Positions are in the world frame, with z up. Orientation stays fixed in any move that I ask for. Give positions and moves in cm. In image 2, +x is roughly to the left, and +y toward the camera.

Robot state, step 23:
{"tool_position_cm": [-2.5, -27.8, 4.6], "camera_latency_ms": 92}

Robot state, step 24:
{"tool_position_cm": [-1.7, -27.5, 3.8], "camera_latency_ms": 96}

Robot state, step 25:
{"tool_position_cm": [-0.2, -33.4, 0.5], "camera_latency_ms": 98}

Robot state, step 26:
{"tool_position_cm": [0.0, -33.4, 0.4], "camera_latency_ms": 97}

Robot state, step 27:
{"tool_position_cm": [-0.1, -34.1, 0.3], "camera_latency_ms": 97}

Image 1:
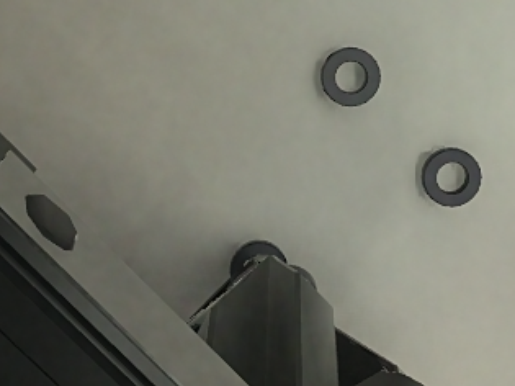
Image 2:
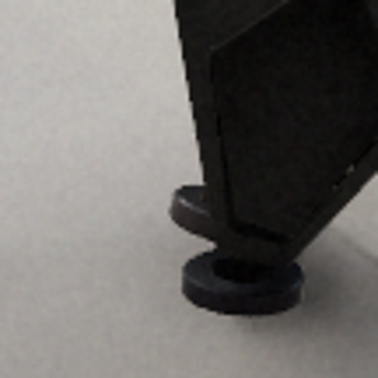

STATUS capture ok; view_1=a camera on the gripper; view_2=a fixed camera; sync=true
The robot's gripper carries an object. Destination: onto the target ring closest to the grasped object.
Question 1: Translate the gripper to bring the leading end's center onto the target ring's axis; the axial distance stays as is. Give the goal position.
[-0.3, -33.6, 0.3]
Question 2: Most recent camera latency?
97 ms
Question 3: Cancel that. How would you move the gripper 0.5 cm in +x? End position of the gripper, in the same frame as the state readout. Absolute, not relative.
[0.4, -34.1, 0.3]
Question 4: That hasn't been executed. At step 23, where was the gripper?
[-2.5, -27.8, 4.6]
